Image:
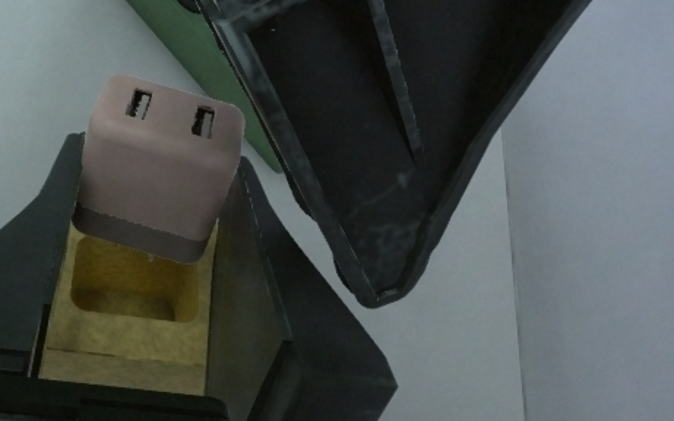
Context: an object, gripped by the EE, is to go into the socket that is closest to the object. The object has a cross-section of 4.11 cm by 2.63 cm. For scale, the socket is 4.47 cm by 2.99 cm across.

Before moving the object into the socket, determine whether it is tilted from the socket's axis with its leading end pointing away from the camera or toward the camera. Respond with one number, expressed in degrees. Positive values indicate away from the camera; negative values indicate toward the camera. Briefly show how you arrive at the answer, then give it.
Leading end at (132, 250)
50 mm back along its center line: (163, 141)
If it were straight, that would be at (164, 148)
The difference has a component of 6.1 px away from the camera
At about 2.57 px/mm, that's 6.1 / 2.57 = 2.4 mm
Its tail end leans asin(2.4 / 50) = 3° that way, so its leading end points toward the camera
Final answer: -3

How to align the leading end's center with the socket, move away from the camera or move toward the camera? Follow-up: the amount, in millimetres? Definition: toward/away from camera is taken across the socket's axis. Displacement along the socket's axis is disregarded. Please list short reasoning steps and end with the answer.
Leading end at (132, 250), socket at (136, 277)
Gap along the axis ≈ 19.8 mm
Pushed straight in, it lands at (122, 283)
Its miss has a component of 10.2 px toward the camera
Scale that way ≈ 2.52 px/mm
Offset = 10.2 / 2.52 = 4.0 mm
Final answer: 4.0 mm away

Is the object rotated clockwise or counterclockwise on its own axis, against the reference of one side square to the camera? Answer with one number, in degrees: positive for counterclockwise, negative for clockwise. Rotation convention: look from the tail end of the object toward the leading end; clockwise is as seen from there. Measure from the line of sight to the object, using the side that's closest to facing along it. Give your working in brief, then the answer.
Across its leading end, its midline runs from (111, 244) to (153, 257)
Square to the camera, that would run from (111, 244) to (153, 257)
So it's rolled about 0°
Final answer: 0

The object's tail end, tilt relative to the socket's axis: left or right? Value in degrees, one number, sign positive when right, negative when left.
-1

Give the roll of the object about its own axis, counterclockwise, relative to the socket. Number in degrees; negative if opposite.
-11
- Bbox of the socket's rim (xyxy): [68, 233, 199, 324]
